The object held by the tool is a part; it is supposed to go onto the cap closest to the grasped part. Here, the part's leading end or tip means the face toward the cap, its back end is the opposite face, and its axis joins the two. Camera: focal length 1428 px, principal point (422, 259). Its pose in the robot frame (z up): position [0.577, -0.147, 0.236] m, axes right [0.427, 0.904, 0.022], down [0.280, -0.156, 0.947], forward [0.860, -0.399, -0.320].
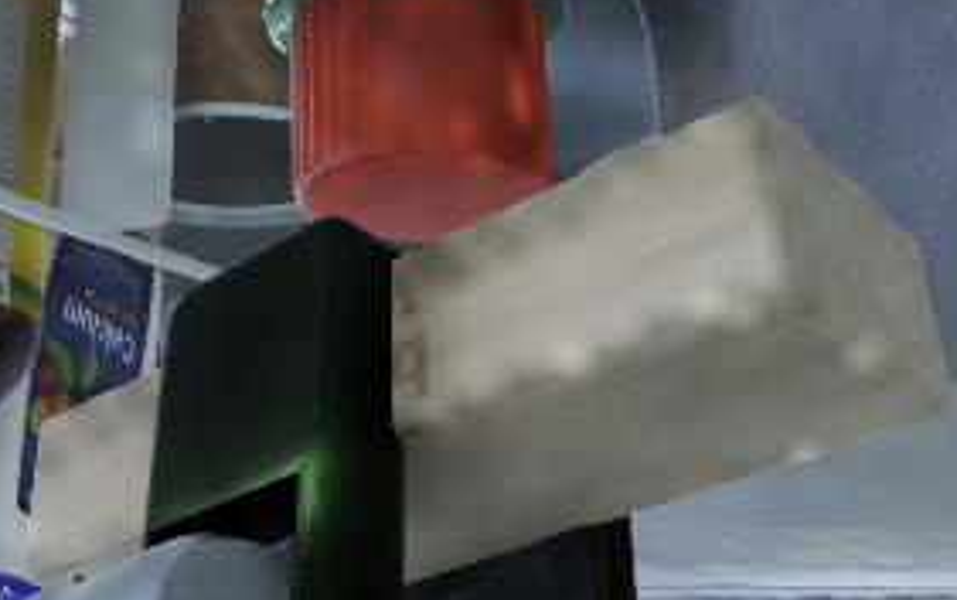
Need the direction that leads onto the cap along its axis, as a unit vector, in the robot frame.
[0.00, 0.00, -1.00]
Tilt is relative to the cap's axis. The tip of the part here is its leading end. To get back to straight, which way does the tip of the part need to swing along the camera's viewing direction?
Toward the camera
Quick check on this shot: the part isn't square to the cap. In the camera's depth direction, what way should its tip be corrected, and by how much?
Toward the camera, 12.9°
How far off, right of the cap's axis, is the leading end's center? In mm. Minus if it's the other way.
0
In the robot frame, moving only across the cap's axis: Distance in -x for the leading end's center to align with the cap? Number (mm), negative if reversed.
0
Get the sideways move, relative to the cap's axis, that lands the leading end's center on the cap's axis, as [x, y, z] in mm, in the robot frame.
[0.2, -0.5, 0.0]
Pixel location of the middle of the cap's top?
(421, 202)
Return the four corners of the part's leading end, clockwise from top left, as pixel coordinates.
(35, 418), (744, 72), (912, 227), (235, 492)
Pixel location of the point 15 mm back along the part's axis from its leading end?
(434, 500)
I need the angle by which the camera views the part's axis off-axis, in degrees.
61.4°
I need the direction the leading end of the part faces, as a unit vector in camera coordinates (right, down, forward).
[-0.02, -0.85, 0.52]
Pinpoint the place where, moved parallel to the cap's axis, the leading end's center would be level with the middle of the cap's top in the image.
(425, 201)
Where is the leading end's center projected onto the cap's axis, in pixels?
(425, 334)
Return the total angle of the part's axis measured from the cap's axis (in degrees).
12.9°
